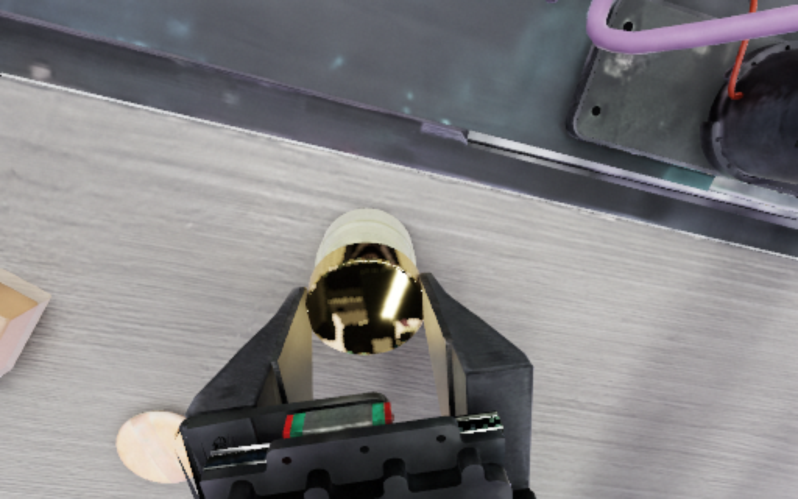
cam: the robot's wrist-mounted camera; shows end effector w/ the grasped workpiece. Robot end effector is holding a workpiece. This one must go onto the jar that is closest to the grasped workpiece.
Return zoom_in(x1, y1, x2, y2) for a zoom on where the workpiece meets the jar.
zoom_in(310, 210, 500, 400)
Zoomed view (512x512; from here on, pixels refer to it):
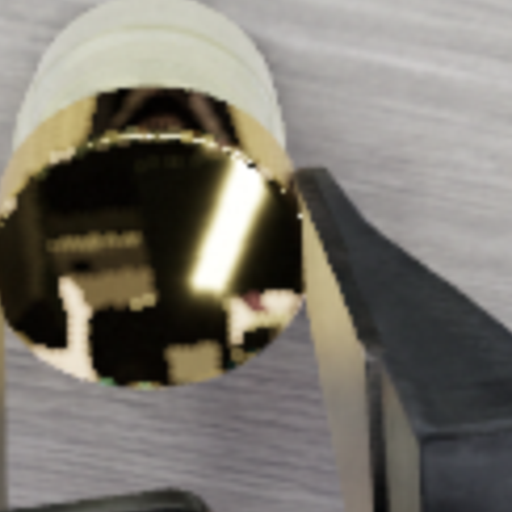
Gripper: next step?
Tilt the workpiece's tail end 3.0° to the left and 11.2° toward the viewer, pivoting on its leading end. Move the workpiece 3.6 mm toward the viewer. Then guide it straight on.
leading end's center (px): (150, 217)
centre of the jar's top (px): (148, 184)
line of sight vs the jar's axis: 23.1°
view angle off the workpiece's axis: 36.0°
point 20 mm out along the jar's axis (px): (144, 231)
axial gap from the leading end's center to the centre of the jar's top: 6.6 mm
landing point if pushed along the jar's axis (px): (151, 202)
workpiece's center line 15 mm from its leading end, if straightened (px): (148, 254)
